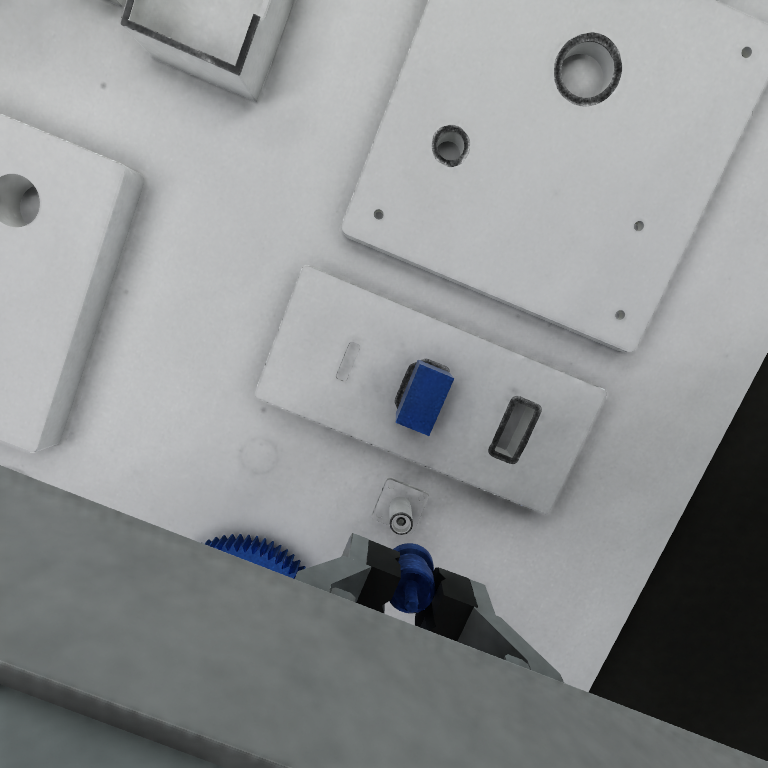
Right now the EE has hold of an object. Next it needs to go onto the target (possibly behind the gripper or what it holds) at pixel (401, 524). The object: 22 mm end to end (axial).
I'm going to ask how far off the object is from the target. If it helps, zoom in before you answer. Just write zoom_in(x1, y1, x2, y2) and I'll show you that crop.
zoom_in(320, 500, 460, 640)
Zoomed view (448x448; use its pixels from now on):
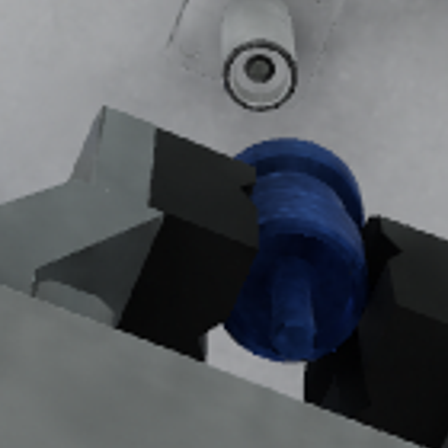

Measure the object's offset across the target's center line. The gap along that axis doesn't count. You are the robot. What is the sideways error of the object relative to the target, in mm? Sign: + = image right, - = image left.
+1.8 mm

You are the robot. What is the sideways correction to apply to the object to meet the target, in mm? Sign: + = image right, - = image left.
-1.8 mm

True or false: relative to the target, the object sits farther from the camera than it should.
True

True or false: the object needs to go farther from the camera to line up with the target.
False

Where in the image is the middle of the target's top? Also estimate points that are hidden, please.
[259, 77]

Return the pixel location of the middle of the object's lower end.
[285, 205]

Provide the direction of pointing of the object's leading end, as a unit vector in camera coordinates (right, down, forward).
[0.01, -0.15, 0.99]

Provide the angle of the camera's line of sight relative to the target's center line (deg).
24

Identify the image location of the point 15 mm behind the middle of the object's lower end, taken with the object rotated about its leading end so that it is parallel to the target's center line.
[291, 295]

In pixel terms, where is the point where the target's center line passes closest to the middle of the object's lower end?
[265, 196]

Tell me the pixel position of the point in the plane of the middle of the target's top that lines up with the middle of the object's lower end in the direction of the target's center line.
[276, 85]
